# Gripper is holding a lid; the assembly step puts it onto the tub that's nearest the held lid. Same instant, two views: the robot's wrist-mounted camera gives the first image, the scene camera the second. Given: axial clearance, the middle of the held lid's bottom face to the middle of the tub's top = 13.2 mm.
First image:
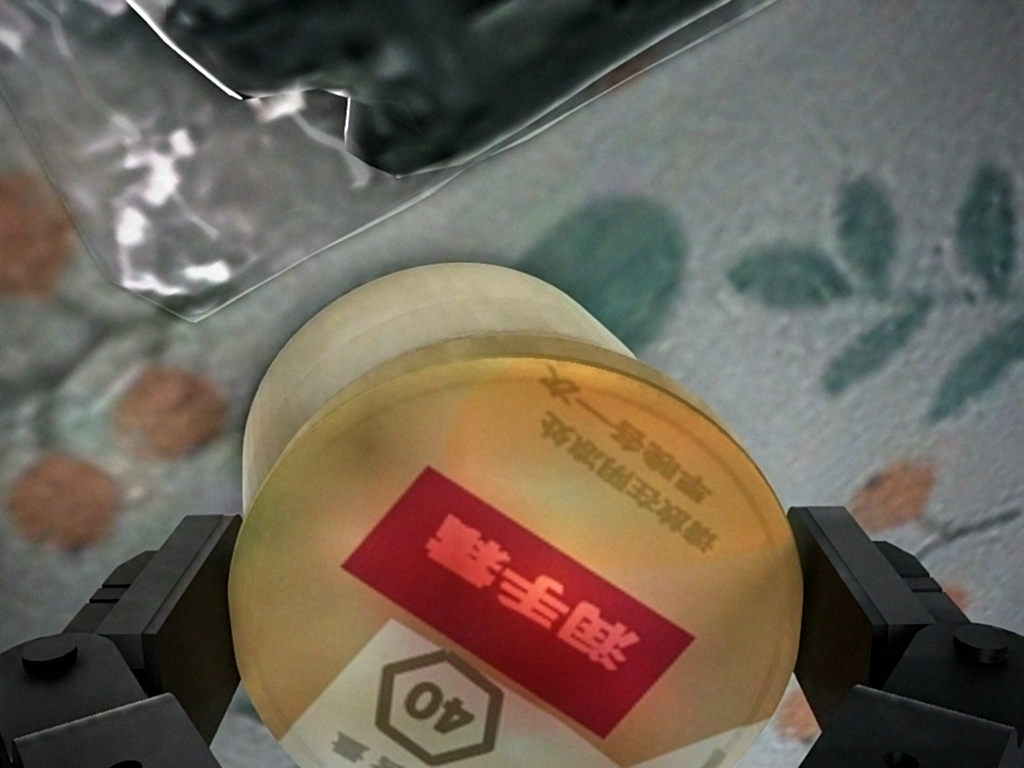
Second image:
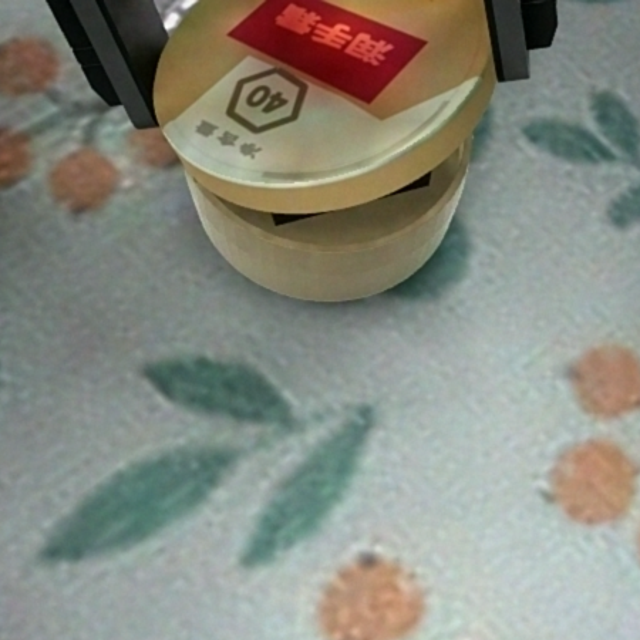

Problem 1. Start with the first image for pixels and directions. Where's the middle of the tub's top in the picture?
(484, 535)

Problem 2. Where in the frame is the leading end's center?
(515, 588)

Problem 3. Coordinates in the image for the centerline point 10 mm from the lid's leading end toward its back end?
(515, 629)

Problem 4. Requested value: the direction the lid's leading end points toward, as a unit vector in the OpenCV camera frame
[0.00, -0.36, 0.93]

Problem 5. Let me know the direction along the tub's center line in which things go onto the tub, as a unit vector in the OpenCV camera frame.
[-0.29, -0.48, 0.83]

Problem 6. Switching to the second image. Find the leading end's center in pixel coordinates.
(332, 84)

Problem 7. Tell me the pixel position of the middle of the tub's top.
(327, 123)

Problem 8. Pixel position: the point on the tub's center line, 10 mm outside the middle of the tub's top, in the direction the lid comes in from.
(328, 95)

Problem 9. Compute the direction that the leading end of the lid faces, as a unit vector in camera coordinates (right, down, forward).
[0.18, 0.50, 0.85]

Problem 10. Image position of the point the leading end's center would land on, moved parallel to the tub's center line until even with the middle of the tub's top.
(331, 121)

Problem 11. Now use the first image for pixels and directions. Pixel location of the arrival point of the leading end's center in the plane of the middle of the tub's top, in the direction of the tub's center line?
(489, 531)

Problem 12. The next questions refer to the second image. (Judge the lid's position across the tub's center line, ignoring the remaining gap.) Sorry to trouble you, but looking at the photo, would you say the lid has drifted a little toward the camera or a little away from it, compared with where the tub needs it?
away

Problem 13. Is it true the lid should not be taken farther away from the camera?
Yes

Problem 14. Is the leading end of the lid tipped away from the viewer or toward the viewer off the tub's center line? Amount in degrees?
toward, 9.9°

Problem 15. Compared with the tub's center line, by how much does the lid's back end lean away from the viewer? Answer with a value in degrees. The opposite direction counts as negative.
9.9

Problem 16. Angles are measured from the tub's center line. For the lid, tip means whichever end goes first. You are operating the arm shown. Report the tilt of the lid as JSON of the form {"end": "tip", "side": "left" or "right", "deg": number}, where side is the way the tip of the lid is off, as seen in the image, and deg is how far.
{"end": "tip", "side": "right", "deg": 16.7}

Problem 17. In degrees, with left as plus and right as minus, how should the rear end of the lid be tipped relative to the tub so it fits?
-16.7°

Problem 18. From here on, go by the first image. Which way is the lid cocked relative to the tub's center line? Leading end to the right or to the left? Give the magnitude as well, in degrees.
right, 13.0°

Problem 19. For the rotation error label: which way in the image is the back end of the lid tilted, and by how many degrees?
Left, 13.0°
